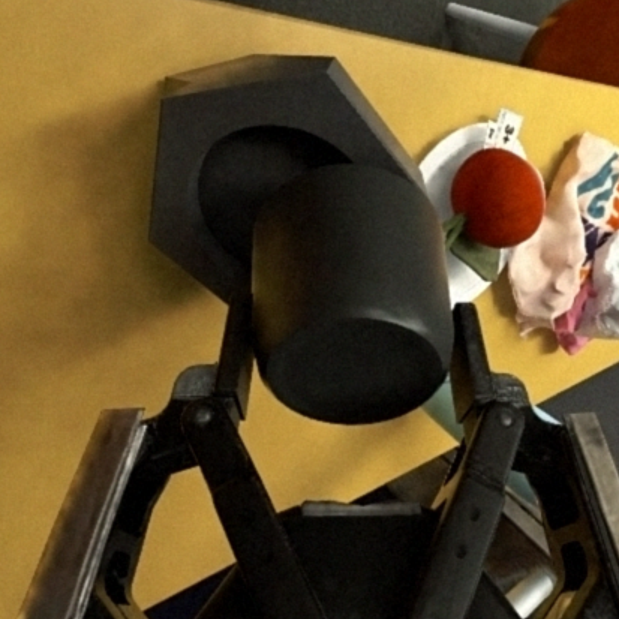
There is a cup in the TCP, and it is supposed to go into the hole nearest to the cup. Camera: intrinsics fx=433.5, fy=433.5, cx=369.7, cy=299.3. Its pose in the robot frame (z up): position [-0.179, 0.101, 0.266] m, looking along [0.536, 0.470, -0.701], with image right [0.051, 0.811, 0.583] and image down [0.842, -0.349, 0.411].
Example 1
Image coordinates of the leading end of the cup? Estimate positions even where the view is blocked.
(349, 249)
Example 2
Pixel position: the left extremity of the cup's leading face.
(253, 231)
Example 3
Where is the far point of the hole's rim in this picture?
(270, 295)
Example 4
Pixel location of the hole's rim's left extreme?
(186, 197)
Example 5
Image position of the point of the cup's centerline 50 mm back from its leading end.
(352, 334)
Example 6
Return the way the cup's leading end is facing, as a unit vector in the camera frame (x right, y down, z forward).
[-0.05, -0.67, 0.74]
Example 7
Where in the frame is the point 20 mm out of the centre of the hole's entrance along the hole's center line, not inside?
(275, 243)
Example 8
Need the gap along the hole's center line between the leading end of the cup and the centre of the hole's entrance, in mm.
8.2 mm
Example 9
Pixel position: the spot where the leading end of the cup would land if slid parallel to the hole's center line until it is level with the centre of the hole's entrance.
(350, 241)
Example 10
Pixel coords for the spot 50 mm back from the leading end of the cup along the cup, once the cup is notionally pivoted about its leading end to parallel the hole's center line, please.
(343, 322)
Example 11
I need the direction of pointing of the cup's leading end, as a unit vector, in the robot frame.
[-0.17, 0.54, -0.82]
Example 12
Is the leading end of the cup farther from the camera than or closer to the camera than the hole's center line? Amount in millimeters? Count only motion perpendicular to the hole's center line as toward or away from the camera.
farther, 1.3 mm
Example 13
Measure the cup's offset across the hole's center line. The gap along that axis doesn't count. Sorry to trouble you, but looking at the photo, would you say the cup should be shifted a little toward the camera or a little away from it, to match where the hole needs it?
toward
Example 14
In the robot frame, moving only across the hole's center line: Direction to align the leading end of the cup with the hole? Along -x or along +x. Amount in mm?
-x, 10.9 mm
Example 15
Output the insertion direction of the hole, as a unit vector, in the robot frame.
[-0.05, 0.59, -0.81]
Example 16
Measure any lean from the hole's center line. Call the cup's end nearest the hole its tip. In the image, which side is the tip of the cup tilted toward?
Left
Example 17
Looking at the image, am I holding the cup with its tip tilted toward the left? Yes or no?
Yes
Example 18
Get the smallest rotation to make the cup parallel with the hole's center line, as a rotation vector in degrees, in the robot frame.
[3, -5, -4]
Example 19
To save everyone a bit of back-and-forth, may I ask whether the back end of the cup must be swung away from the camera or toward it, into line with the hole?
Toward
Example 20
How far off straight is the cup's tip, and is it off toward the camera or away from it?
5.5°, toward the camera
